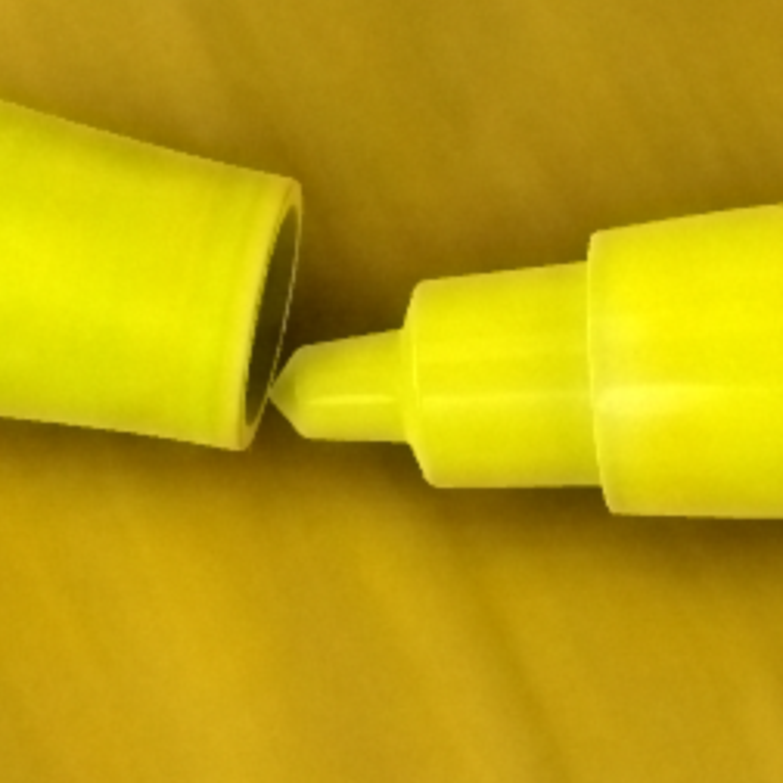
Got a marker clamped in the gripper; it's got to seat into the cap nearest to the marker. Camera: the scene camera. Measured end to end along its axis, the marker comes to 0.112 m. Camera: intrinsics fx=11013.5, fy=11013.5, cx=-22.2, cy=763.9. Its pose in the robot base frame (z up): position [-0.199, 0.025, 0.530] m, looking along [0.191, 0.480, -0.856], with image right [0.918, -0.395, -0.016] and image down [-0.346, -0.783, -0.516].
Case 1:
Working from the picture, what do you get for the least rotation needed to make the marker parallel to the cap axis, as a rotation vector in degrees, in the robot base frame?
[5, 7, -12]
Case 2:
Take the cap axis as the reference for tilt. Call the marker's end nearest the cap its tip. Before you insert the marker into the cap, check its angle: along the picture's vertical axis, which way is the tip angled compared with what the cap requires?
Down
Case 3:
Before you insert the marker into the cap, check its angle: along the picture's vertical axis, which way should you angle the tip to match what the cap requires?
Up
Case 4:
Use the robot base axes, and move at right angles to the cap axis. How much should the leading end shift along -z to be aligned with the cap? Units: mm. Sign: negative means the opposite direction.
-2.3
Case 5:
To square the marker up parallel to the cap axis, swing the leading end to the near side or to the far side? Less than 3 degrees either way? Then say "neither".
neither
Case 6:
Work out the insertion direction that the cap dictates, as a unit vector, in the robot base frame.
[-0.80, 0.61, 0.00]
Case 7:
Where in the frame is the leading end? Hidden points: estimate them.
[266, 395]
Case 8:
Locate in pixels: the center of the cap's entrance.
[270, 315]
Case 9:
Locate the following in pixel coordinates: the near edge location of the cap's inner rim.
[257, 312]
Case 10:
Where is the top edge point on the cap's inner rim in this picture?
[293, 204]
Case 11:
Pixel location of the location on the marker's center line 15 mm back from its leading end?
[530, 377]
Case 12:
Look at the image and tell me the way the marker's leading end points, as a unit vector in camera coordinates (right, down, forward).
[-0.99, 0.06, 0.16]
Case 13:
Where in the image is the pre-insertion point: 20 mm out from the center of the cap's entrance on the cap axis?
[616, 384]
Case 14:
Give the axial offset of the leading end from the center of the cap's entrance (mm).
0.7
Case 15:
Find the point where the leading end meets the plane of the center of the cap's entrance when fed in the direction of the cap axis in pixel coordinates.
[255, 392]
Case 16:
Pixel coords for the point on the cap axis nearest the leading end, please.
[282, 318]
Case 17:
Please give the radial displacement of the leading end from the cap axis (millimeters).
4.4
